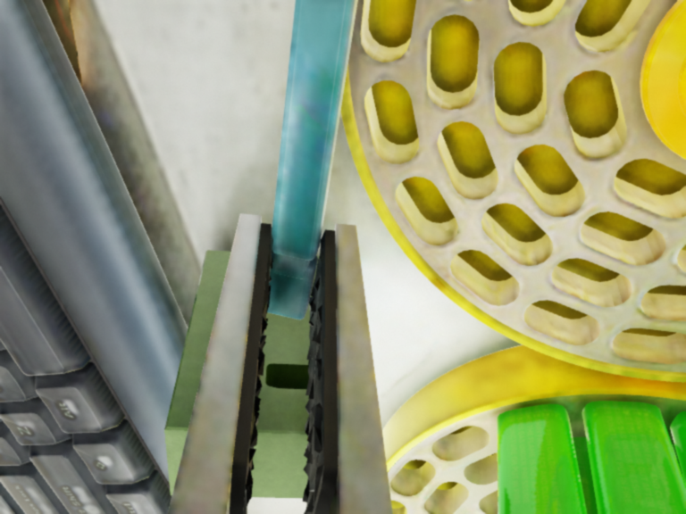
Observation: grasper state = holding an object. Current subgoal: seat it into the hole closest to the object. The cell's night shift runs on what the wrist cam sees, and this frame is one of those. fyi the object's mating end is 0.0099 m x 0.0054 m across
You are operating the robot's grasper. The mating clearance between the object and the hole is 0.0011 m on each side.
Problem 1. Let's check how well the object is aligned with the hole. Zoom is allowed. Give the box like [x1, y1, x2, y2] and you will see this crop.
[150, 140, 430, 420]
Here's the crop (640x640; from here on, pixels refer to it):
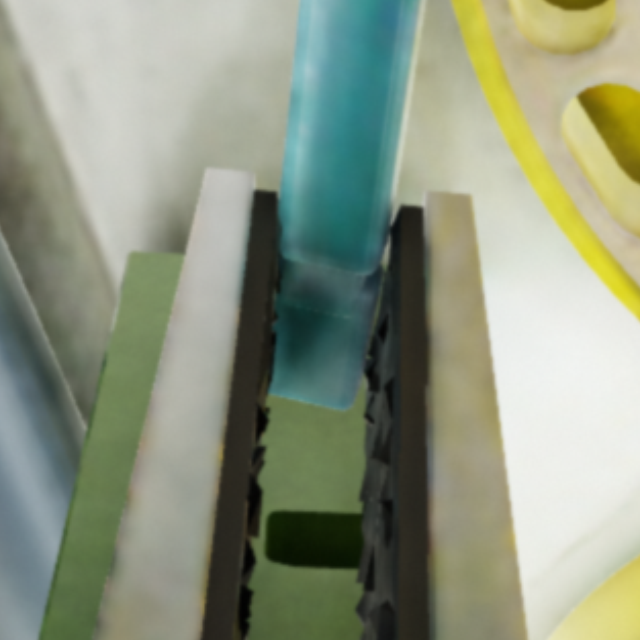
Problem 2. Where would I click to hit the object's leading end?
(305, 389)
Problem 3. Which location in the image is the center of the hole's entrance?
(327, 539)
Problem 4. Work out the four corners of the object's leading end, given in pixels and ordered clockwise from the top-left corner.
(262, 361), (362, 385), (350, 418), (247, 393)
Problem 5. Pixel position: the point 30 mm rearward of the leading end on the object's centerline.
(345, 100)
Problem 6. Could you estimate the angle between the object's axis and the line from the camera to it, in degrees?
51°
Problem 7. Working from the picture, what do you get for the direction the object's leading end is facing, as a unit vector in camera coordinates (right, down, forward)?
[-0.16, 0.82, 0.55]
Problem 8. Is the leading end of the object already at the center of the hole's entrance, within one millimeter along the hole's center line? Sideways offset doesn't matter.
No
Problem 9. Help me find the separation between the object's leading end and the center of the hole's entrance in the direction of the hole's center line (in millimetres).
19.2 mm
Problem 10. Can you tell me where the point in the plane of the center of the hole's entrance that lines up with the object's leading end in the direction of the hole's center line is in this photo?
(297, 539)
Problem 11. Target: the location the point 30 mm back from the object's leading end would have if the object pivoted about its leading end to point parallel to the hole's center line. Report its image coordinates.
(322, 99)
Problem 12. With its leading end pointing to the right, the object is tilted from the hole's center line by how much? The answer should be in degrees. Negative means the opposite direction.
-4
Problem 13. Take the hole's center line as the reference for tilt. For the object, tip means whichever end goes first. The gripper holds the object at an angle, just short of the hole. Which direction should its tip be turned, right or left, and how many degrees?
Right, 4 degrees
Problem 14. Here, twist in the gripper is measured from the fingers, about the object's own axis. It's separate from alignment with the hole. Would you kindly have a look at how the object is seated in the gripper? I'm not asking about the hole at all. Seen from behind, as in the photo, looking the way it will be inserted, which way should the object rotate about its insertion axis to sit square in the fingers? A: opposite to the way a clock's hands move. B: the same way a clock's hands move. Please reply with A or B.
A
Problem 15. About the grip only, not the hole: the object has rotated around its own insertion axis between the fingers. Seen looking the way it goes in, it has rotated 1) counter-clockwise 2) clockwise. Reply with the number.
2
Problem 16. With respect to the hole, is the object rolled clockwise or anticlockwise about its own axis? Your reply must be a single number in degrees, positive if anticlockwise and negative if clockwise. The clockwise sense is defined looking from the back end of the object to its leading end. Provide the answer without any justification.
-13
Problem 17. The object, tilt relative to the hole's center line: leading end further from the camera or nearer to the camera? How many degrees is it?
Nearer, 1°
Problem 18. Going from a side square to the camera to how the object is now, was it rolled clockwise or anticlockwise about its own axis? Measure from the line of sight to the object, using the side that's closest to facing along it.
Clockwise
